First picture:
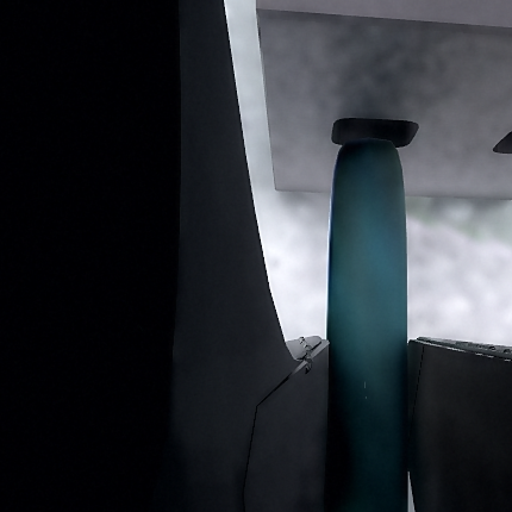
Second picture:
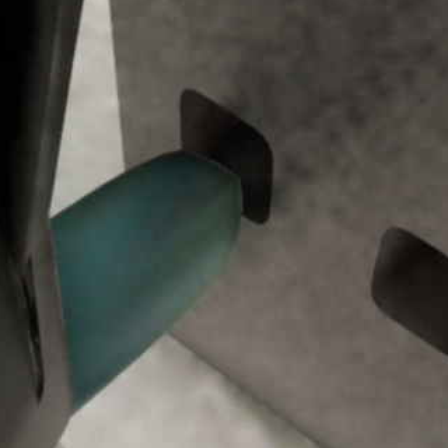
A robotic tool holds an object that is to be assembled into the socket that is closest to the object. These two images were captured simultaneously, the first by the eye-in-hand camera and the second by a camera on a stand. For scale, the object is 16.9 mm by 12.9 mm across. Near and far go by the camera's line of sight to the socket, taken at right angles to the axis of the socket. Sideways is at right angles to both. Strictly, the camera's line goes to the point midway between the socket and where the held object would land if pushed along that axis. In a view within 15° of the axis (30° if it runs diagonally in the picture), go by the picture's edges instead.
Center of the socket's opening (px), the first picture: (373,133)
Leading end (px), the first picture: (369,146)
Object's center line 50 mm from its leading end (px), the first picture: (366,442)
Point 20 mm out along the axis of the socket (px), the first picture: (371,254)
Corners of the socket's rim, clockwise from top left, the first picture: (335,116), (424,121), (406,148), (328,144)
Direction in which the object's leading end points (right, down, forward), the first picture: [0.00, -0.97, 0.23]
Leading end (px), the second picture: (220,192)
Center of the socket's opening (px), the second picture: (225,159)
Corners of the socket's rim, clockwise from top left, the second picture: (179,78), (276,143), (267,233), (181,173)
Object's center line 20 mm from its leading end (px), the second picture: (102,284)
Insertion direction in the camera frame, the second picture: [0.58, -0.63, 0.51]
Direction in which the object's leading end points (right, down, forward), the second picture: [0.56, -0.52, 0.64]
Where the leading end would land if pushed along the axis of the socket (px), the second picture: (224,189)
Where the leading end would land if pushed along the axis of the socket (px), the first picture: (369,142)
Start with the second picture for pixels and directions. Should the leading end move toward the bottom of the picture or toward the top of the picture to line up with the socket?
Up
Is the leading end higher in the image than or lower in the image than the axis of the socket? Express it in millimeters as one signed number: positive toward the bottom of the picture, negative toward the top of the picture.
2
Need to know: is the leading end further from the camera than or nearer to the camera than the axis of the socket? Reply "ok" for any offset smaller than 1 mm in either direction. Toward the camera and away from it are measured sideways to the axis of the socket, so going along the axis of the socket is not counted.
Further
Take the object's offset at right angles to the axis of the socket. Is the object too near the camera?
No
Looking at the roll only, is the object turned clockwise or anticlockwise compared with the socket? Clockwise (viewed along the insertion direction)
Anticlockwise
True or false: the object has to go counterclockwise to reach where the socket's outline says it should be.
False.
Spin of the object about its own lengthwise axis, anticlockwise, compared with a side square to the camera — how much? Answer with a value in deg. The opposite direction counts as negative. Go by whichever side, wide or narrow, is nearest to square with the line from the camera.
34
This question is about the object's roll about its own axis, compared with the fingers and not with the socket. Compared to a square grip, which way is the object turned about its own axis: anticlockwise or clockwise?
Anticlockwise
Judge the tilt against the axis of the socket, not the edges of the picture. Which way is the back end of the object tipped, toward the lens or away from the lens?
Toward the lens
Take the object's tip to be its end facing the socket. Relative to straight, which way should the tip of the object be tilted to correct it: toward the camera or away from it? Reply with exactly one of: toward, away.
toward
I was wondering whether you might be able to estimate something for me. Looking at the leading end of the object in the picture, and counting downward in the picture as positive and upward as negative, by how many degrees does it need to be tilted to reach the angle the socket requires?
-5°
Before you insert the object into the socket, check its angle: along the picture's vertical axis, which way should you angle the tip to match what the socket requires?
Up
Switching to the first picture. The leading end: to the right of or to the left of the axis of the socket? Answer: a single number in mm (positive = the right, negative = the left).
-1
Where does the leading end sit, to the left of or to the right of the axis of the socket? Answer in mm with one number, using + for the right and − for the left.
-1
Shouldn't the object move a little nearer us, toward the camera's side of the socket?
Yes
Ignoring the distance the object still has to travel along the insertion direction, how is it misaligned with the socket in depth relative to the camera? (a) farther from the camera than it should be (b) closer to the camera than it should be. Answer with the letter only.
a
